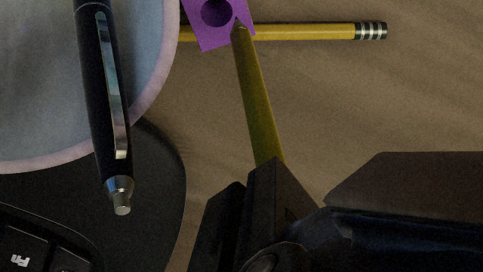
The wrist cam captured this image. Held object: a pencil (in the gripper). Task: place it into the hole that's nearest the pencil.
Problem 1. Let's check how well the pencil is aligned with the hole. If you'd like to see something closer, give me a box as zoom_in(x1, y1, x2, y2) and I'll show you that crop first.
zoom_in(180, 0, 290, 110)
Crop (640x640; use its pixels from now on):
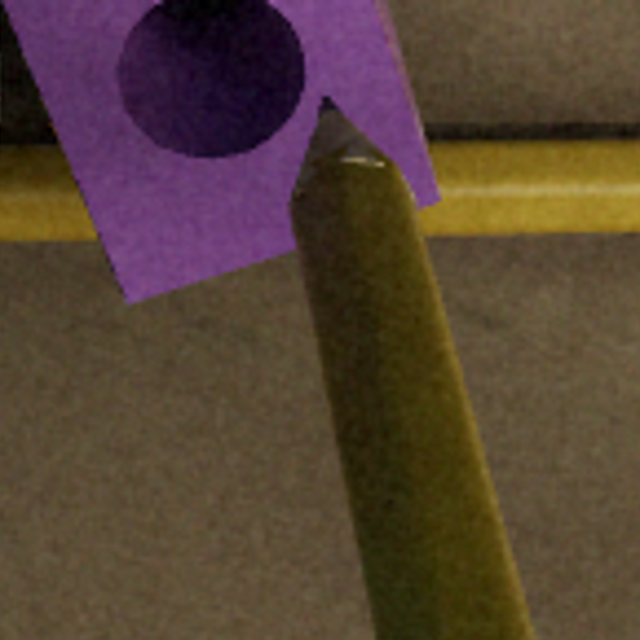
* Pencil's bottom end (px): (326, 100)
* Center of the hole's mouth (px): (211, 74)
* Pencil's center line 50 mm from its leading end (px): (420, 493)
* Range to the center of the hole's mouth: 21.4 cm
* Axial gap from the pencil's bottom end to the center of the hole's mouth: 5.7 mm
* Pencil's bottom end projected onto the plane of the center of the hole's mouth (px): (316, 58)
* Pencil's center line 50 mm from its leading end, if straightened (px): (429, 555)
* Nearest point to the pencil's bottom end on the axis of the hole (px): (219, 115)
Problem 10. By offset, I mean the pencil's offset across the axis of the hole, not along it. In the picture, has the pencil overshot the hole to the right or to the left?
It has overshot to the right.
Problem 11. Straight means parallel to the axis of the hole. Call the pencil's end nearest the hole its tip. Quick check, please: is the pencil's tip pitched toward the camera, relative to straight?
No
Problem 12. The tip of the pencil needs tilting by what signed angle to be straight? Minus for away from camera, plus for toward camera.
+4°
